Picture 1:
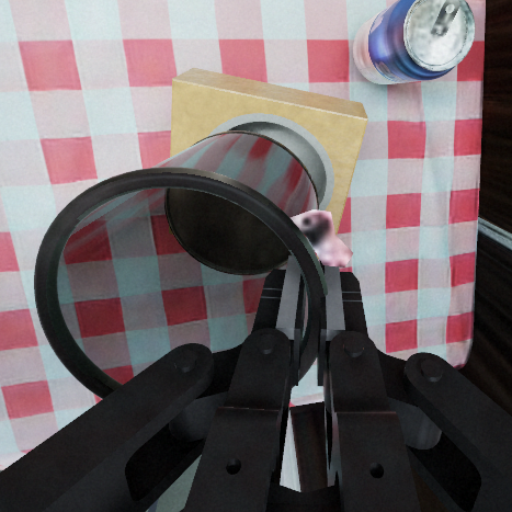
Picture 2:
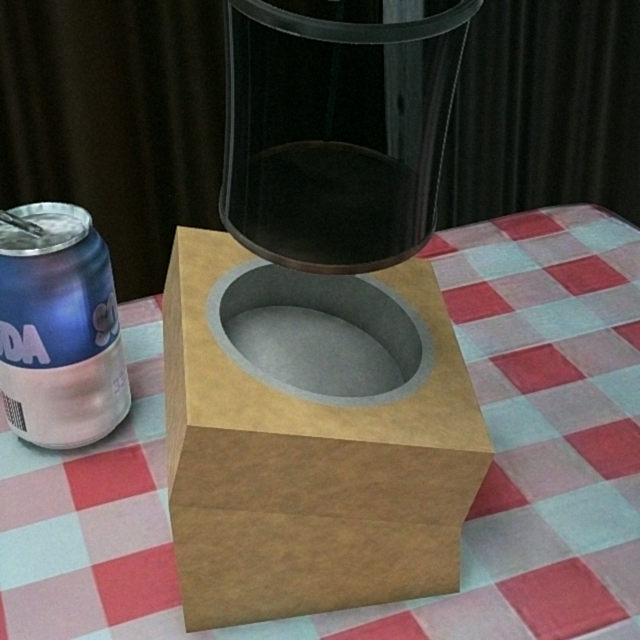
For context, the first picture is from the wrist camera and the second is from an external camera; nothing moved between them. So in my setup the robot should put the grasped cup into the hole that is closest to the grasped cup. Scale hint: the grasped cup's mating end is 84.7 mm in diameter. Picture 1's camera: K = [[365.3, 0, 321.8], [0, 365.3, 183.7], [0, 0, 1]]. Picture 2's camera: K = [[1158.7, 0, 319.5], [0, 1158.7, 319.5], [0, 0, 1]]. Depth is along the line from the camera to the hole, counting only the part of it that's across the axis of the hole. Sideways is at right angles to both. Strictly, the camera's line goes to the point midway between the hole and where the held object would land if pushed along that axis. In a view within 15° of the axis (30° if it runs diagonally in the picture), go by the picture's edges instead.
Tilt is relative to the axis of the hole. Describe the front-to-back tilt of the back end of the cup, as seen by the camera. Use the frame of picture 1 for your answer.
Leaning toward the camera
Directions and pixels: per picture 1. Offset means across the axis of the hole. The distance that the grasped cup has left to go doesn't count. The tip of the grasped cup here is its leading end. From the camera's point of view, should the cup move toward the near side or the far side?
Toward the far side.
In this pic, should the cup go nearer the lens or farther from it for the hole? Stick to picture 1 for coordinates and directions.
Farther
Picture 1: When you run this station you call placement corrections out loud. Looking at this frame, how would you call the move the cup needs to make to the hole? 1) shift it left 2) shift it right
2
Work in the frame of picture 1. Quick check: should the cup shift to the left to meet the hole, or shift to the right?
It should shift to the right.
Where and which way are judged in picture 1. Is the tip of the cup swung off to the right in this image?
Yes.
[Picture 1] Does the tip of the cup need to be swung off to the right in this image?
No.
